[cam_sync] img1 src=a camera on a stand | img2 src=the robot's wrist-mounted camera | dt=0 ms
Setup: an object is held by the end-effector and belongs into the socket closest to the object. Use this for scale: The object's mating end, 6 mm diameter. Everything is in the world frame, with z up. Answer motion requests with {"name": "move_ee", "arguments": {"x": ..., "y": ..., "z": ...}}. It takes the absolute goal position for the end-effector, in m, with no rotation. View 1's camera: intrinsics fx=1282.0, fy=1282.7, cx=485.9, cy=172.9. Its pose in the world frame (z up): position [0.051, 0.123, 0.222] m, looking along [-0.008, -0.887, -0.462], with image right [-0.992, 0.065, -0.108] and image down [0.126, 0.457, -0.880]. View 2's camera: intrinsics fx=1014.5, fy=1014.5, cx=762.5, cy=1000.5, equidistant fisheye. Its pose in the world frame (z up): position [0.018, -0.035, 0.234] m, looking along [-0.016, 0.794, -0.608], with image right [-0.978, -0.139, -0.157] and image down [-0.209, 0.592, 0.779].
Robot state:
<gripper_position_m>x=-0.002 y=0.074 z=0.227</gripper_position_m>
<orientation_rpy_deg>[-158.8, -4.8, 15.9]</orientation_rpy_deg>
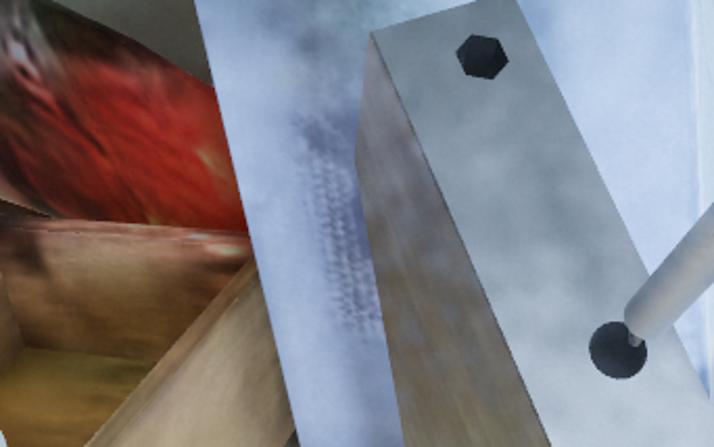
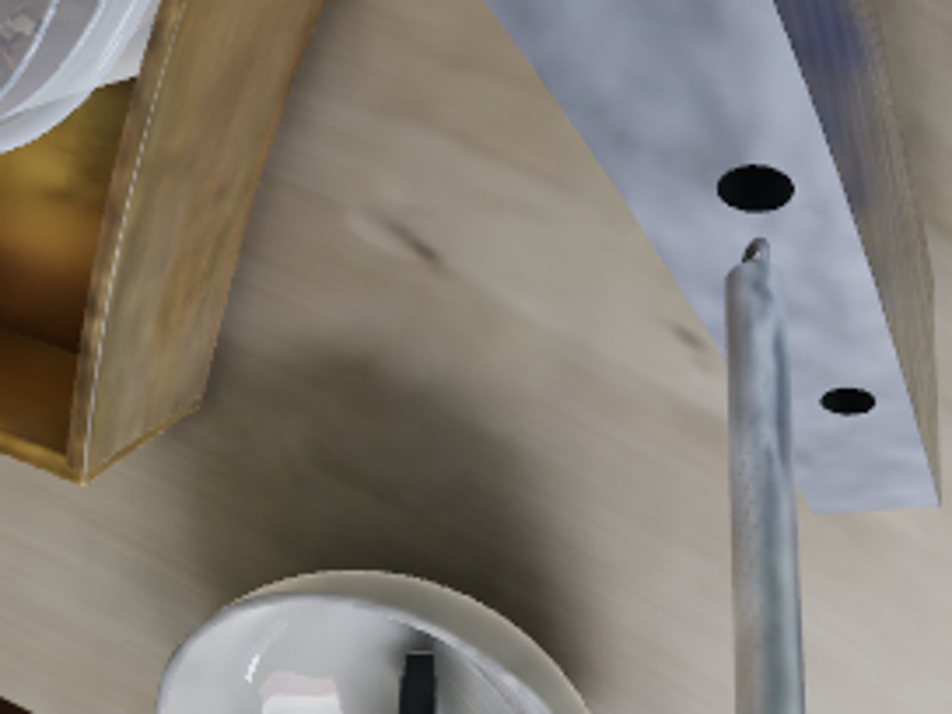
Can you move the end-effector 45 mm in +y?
{"name": "move_ee", "arguments": {"x": -0.002, "y": 0.119, "z": 0.227}}
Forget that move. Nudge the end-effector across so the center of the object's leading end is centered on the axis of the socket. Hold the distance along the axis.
{"name": "move_ee", "arguments": {"x": -0.002, "y": 0.074, "z": 0.227}}
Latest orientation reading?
[-158.8, -4.8, 15.9]
